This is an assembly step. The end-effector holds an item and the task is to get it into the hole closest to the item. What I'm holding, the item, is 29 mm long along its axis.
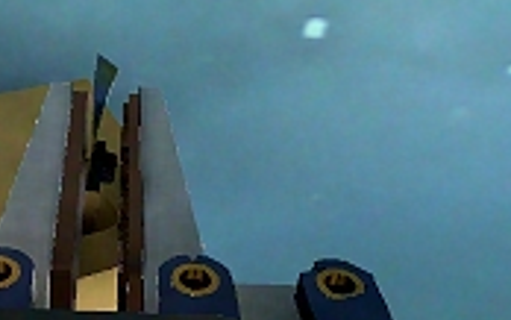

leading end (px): (99, 181)
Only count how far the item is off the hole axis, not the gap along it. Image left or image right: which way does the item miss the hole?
Image right
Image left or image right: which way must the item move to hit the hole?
Image left
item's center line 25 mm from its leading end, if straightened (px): (113, 83)
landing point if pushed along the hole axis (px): (94, 214)
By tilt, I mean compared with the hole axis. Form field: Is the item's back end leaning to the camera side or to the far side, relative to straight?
The back end leans 3.1° to the far side.
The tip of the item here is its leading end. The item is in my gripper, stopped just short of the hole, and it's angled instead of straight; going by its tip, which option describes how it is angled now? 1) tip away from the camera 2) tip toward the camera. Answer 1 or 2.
2
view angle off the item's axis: 50.1 degrees
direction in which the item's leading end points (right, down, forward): [-0.15, 0.84, 0.52]
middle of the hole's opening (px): (87, 209)
